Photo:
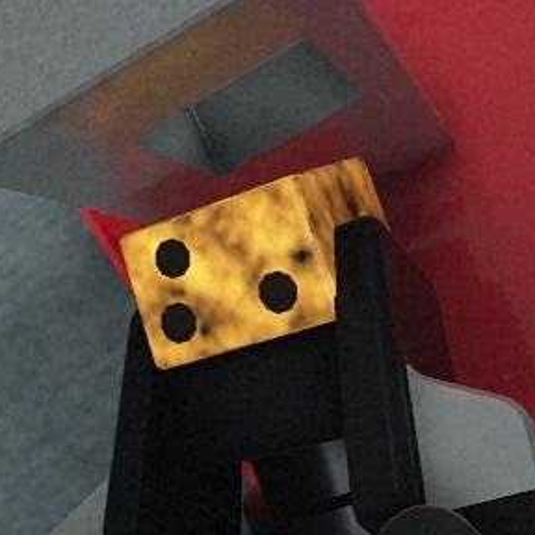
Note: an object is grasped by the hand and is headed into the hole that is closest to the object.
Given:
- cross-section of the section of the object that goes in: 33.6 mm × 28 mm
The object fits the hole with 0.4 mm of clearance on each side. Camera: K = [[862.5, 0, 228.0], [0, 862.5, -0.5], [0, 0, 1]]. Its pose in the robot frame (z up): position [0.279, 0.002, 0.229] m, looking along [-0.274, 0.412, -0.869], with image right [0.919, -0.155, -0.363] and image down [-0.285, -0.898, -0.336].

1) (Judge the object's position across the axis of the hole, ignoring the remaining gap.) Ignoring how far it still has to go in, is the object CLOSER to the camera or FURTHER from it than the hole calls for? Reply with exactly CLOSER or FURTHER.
FURTHER
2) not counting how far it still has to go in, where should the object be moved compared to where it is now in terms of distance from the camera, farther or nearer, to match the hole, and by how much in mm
nearer, 1.3 mm
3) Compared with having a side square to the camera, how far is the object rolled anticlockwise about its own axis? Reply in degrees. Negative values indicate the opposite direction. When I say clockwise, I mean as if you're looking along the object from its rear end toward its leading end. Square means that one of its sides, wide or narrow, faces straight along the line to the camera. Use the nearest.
+24
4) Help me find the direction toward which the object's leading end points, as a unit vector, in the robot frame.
[-0.10, 0.97, 0.22]
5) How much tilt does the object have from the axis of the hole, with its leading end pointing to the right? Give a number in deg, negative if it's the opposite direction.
+6
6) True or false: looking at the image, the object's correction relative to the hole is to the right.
True
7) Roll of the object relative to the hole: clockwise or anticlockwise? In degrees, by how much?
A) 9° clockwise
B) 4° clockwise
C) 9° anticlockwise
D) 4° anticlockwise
C
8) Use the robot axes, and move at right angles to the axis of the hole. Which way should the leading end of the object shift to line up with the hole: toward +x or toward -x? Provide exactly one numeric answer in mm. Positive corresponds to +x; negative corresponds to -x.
+6.0
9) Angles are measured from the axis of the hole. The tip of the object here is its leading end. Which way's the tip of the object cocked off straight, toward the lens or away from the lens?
Toward
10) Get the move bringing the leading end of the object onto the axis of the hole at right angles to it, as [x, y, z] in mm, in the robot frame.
[6.0, 1.7, -0.1]
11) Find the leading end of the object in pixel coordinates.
[248, 193]
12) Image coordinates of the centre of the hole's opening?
[257, 116]
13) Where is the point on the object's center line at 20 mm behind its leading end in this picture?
[294, 327]
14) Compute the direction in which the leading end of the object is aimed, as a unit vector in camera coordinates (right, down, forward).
[-0.32, -0.92, 0.24]
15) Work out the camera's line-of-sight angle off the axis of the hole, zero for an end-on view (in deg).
70
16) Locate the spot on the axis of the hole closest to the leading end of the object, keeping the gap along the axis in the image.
[284, 173]
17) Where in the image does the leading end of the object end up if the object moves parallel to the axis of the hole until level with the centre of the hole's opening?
[222, 135]
